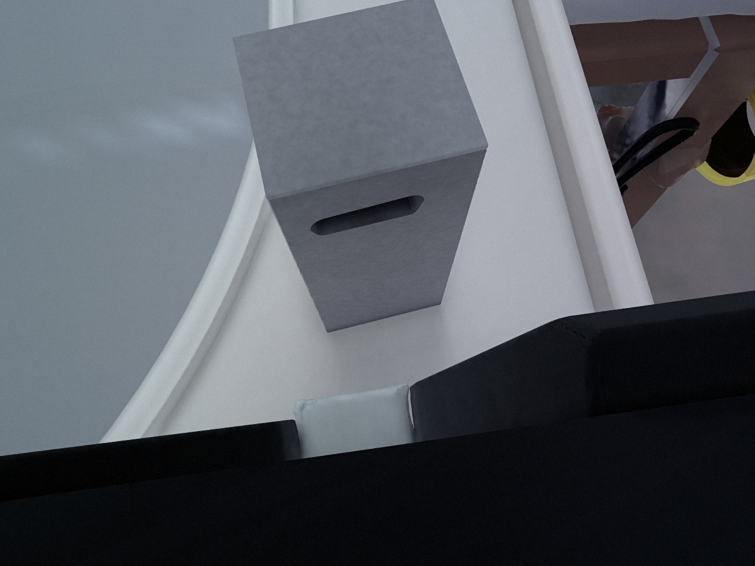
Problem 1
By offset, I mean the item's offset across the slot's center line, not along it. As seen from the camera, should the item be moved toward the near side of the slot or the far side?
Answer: near

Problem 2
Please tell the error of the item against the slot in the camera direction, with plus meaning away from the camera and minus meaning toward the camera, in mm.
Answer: +2 mm

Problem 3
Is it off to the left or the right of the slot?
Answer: left

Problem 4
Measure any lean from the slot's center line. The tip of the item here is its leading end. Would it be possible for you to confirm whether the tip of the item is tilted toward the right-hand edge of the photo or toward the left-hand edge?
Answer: It is tilted toward the right-hand edge.

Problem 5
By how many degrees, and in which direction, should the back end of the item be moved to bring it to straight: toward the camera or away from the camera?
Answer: 4°, away from the camera

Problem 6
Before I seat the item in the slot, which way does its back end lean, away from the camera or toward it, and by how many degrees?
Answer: Toward the camera, by 4 degrees.
